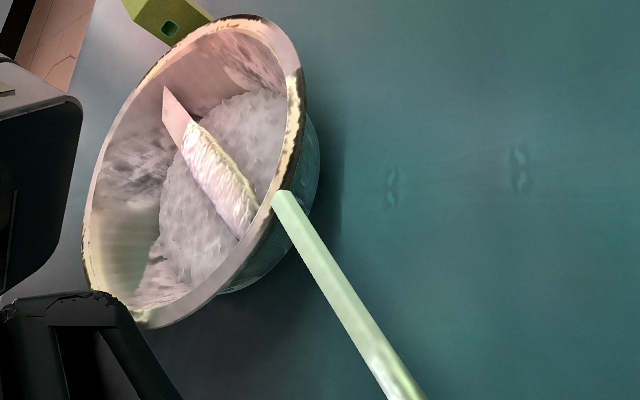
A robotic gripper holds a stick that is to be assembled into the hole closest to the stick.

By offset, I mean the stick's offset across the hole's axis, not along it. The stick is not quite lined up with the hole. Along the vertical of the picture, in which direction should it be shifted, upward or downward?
Downward
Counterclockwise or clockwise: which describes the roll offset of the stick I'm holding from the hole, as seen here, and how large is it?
Counterclockwise, 16°.
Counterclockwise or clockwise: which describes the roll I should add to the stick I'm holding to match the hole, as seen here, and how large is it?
Clockwise, 16°.
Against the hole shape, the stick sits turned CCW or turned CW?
CCW
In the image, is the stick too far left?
Yes
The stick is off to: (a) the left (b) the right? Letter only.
a
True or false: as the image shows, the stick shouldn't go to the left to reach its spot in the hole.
True
